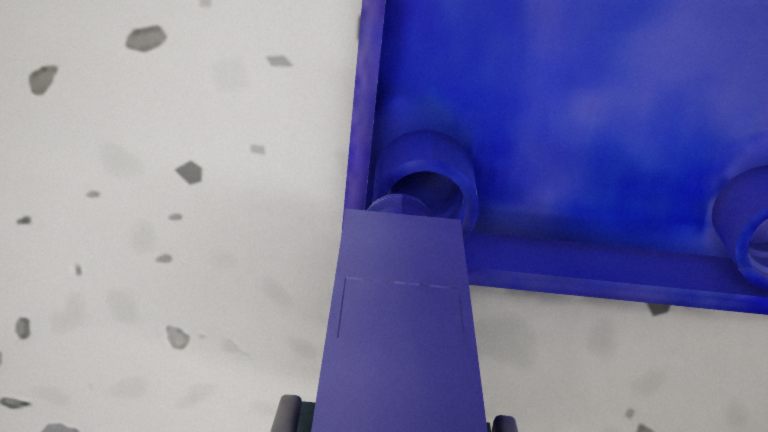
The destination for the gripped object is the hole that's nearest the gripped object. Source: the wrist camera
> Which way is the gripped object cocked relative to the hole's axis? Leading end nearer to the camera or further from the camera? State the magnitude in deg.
2.2 degrees further

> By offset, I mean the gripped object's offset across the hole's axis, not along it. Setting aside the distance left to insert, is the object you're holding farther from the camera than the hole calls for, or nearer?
Nearer

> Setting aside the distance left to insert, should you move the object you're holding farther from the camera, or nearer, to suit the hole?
Farther
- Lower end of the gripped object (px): [398, 225]
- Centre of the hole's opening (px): [425, 208]
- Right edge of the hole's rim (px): [466, 208]
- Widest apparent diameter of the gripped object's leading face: 71 px
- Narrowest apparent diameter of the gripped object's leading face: 64 px
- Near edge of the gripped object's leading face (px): [398, 192]
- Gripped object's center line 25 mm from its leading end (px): [397, 264]
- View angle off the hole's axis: 25.8 degrees
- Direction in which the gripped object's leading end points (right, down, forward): [0.02, -0.41, 0.91]
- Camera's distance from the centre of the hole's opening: 28.1 cm
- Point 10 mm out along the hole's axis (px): [425, 223]
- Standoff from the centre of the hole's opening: 1.64 cm
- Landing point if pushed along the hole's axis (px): [399, 201]
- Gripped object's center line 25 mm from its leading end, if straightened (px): [397, 268]
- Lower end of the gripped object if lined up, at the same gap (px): [425, 233]
